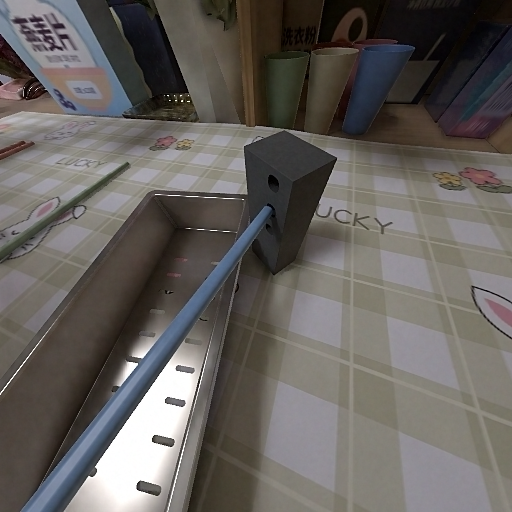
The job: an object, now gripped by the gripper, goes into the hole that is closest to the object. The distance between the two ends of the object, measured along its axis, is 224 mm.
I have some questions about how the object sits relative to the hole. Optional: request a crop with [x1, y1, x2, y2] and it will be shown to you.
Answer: [200, 160, 300, 260]
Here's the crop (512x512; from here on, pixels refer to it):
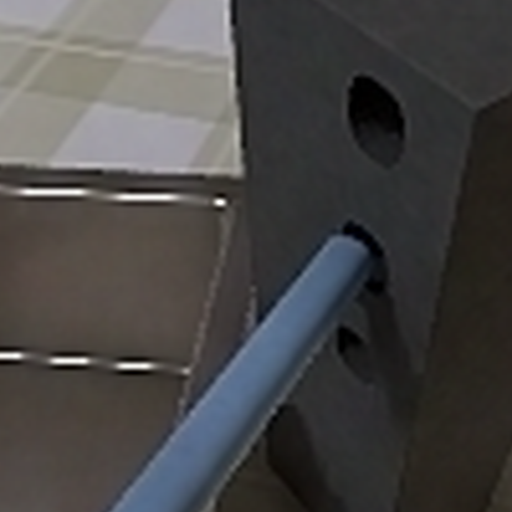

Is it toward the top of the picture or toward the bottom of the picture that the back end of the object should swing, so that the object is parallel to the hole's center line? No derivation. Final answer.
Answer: Up

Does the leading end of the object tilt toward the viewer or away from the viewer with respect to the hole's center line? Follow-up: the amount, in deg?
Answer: 16° away

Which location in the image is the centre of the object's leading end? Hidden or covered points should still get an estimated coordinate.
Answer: (353, 253)

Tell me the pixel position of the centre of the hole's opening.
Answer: (364, 258)

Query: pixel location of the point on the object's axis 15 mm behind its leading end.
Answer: (276, 355)

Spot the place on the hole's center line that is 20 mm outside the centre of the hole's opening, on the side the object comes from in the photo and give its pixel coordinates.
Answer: (198, 354)

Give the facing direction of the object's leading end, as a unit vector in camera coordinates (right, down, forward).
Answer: [0.50, -0.75, 0.44]

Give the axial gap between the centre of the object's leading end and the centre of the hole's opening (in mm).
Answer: 1.6

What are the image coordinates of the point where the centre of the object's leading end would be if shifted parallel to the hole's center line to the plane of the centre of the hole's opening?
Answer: (366, 245)

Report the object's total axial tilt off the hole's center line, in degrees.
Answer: 23
